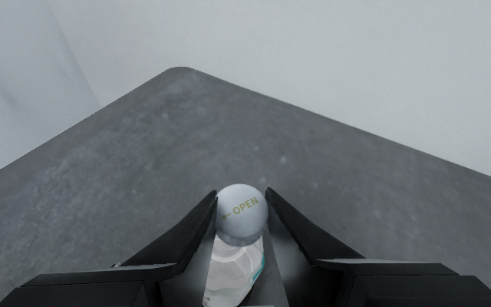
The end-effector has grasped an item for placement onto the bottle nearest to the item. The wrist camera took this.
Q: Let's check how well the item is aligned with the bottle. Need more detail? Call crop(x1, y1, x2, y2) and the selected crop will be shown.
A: crop(190, 170, 290, 270)
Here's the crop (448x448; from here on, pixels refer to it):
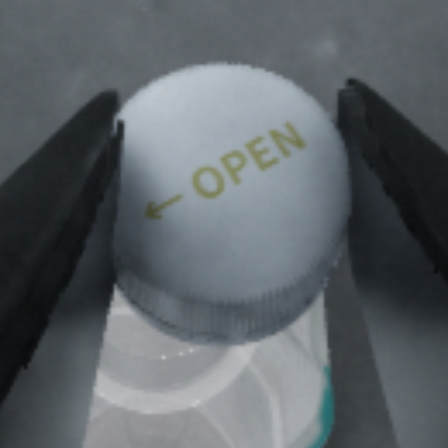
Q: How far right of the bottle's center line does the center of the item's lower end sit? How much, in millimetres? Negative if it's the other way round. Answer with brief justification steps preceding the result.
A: Bottom at (220, 223), bottle at (163, 264)
Gap along the axis ≈ 14.9 mm
Pushed straight on, it lands at (213, 267)
Its miss has a component of 51.0 px right
Scale that way ≈ 7.29 px/mm
Offset = 51.0 / 7.29 = 7.0 mm
Final answer: 7.0
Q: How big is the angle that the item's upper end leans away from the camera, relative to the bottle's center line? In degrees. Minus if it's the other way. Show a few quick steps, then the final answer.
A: If it were straight, the item would be seen about 23° from end-on
It's seen about 22° from end-on
Its upper end leans 23 - 22 = 1° closer to the camera, so its bottom points farther from the camera
Final answer: -1
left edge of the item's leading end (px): (102, 214)
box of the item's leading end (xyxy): [101, 117, 340, 348]
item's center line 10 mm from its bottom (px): (222, 190)
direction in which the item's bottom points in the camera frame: [-0.03, 0.64, 0.77]
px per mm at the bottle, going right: 7.3
